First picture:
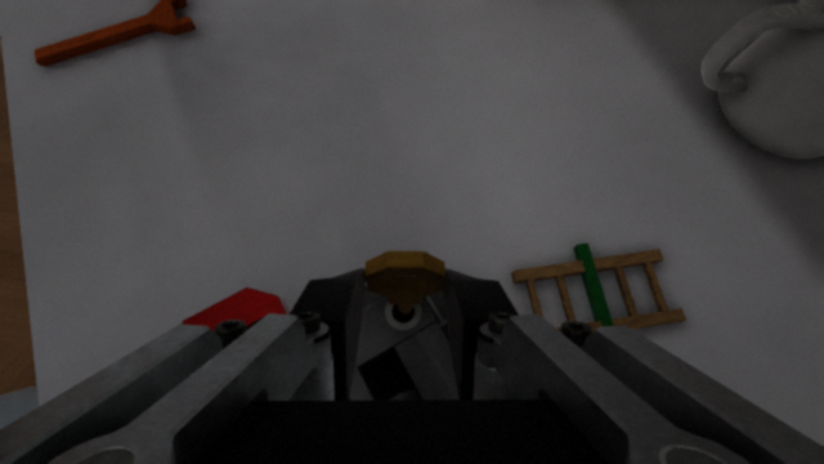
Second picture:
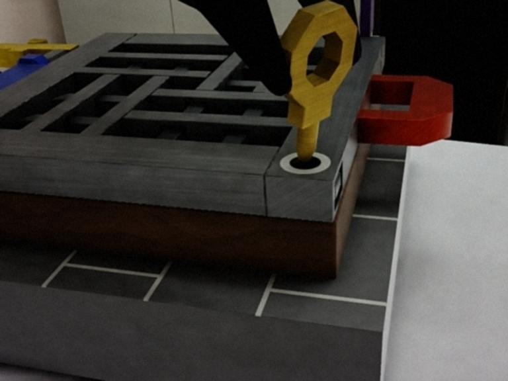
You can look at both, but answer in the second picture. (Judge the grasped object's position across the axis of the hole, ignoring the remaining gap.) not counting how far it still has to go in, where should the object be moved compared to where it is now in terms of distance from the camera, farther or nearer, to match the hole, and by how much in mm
farther, 0.9 mm

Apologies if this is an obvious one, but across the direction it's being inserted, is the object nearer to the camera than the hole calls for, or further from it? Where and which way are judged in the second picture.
nearer

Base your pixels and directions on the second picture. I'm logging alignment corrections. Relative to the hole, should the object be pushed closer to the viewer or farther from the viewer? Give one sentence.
It should be pushed farther from the viewer.

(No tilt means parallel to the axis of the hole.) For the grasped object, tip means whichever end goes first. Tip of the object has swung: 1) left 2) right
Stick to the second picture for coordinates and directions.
1

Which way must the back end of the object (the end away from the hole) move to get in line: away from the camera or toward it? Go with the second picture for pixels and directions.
Away from the camera

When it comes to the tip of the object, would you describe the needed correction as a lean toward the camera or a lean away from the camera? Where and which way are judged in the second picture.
Toward
